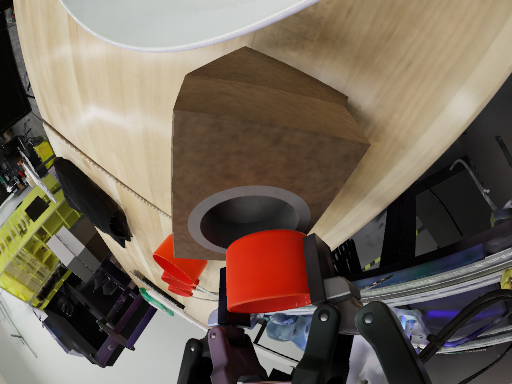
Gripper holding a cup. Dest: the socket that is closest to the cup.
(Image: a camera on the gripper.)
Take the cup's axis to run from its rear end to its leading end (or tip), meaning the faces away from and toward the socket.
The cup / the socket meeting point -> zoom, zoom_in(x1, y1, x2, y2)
zoom_in(130, 140, 360, 370)
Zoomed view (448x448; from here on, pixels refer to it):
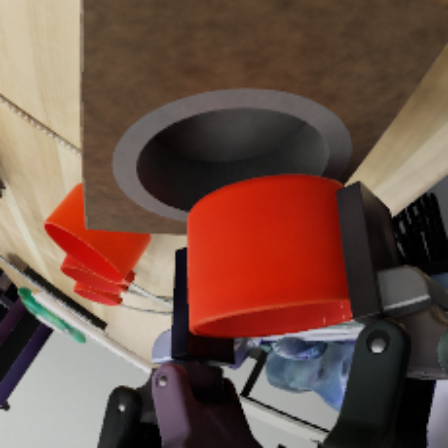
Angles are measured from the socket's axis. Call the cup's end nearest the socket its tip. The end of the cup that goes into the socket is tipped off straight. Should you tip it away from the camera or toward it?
away
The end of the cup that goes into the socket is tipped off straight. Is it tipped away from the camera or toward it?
toward
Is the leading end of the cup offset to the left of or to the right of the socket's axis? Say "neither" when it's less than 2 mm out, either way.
Right
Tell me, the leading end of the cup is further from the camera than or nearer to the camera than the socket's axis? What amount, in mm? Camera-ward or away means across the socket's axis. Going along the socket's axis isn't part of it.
17 mm further
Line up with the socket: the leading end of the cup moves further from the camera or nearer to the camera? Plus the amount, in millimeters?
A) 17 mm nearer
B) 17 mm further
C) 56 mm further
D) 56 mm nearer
A
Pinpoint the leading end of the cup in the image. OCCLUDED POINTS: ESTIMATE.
[269, 208]
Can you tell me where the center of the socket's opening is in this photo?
[233, 170]
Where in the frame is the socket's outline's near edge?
[222, 109]
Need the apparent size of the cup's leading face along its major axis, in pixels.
163
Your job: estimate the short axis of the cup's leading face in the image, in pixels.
63
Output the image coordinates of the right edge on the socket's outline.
[329, 158]
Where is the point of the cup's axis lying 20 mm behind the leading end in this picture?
[278, 271]
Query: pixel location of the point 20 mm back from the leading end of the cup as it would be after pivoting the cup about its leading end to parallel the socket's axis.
[278, 269]
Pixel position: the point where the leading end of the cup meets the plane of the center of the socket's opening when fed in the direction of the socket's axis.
[268, 196]
